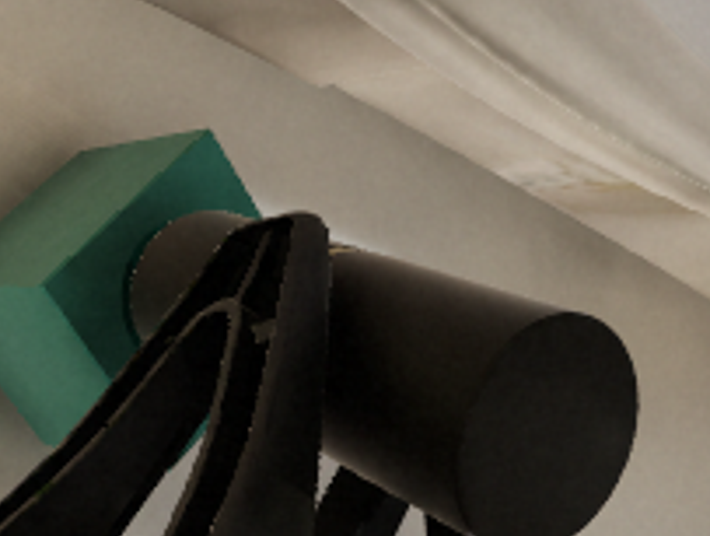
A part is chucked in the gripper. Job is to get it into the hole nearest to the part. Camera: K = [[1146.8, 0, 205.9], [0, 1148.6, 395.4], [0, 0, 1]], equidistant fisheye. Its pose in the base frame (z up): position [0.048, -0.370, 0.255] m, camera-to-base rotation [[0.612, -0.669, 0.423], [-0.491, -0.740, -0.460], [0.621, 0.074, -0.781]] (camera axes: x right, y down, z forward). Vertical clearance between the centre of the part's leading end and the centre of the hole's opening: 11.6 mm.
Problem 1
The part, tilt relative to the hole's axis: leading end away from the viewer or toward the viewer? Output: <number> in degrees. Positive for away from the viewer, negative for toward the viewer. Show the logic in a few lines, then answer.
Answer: Leading end at [204, 291]
50 mm back along its center line: [407, 376]
If it were straight, that would be at [472, 294]
The difference has a component of 52.2 px toward the viewer
At about 5.63 px/mm, that's 52.2 / 5.63 = 9.3 mm
Its tail end leans asin(9.3 / 50) = 11° that way, so its leading end points away from the viewer
So: 11
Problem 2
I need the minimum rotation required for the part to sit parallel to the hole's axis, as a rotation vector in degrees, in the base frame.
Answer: [-1, 15, 0]
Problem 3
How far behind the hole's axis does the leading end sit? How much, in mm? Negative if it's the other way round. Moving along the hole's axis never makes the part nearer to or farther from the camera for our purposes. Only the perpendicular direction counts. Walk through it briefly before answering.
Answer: Leading end at [204, 291], hole at [186, 297]
Gap along the axis ≈ 11.6 mm
Pushed straight in, it lands at [158, 291]
Its miss has a component of 28.4 px toward the viewer
Scale that way ≈ 5.1 px/mm
Offset = 28.4 / 5.1 = 5.6 mm
So: -5.6
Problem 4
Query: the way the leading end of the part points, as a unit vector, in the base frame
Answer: [0.26, 0.02, -0.97]
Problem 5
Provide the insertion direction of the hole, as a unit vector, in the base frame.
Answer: [0.00, 0.00, -1.00]
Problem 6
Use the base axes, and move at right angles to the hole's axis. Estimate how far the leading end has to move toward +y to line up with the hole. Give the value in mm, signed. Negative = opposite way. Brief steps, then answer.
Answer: Move toward the bottom of the picture ≈ 0.9 mm, along [-0.63, -0.77, 0.00]
Move away from the viewer ≈ 5.6 mm, along [0.77, -0.63, 0.00]
y: 0.9 × -0.77 + 5.6 × -0.63 = -4.2 mm
So: -4.2
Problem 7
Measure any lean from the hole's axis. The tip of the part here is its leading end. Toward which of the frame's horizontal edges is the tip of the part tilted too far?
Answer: Toward the top edge
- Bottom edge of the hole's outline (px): [186, 376]
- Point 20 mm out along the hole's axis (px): [270, 298]
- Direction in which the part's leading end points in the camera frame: [-0.45, -0.26, 0.85]
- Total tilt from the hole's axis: 15°
